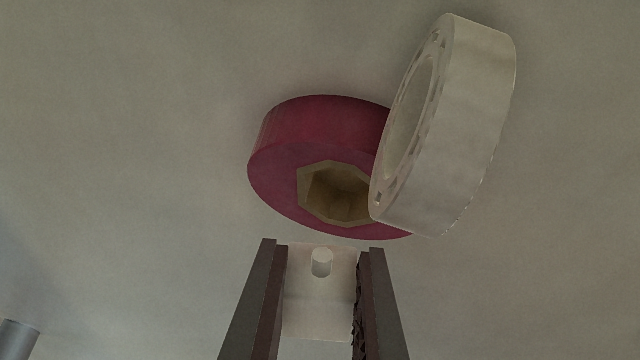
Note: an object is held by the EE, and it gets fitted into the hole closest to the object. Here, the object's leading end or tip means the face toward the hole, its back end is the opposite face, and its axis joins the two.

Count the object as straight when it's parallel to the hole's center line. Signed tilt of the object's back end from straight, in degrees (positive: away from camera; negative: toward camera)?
-19°

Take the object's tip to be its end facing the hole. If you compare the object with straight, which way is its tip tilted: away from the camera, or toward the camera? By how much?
Away from the camera, 19 degrees

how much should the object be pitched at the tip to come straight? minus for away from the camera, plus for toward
+19°

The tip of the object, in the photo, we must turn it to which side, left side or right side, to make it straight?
right

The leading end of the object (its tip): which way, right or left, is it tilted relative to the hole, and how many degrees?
Left, 8°

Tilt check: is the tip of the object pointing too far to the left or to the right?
left
